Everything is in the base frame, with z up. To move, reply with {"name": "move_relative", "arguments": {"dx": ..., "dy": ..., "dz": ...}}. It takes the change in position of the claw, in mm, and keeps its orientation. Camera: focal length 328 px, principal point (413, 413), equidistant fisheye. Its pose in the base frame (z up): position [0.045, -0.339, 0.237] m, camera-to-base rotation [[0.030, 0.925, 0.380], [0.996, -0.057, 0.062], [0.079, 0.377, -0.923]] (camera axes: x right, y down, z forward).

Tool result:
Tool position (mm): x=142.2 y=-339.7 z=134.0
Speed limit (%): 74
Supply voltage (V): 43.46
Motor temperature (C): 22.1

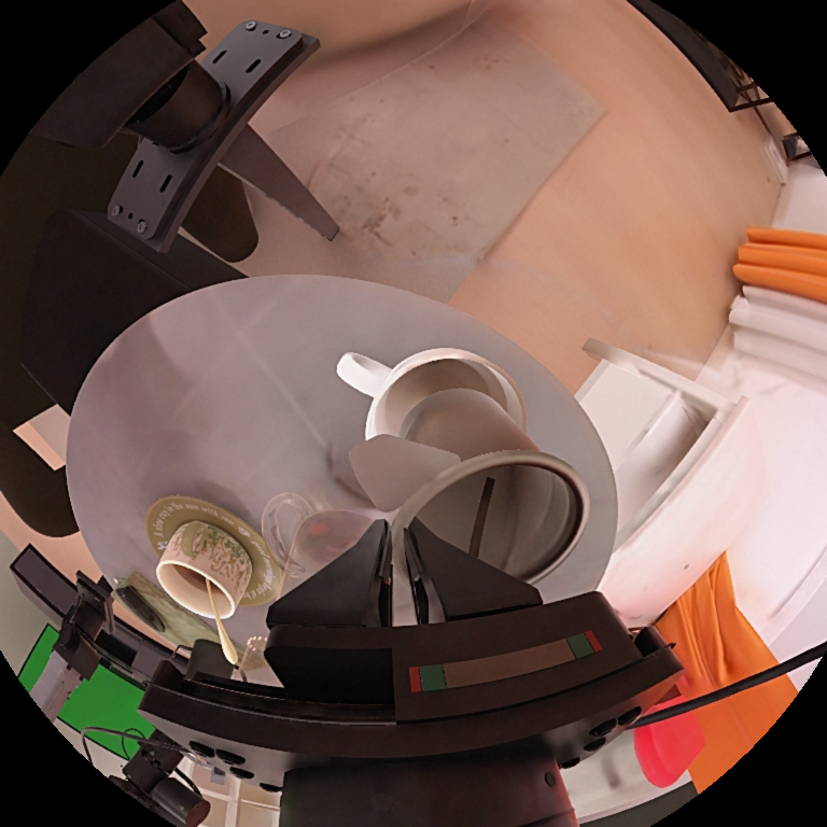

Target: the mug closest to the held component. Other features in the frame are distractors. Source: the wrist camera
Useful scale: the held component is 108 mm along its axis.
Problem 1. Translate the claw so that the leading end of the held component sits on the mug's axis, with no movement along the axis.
{"name": "move_relative", "arguments": {"dx": -3.6, "dy": -2.5, "dz": 0.0}}
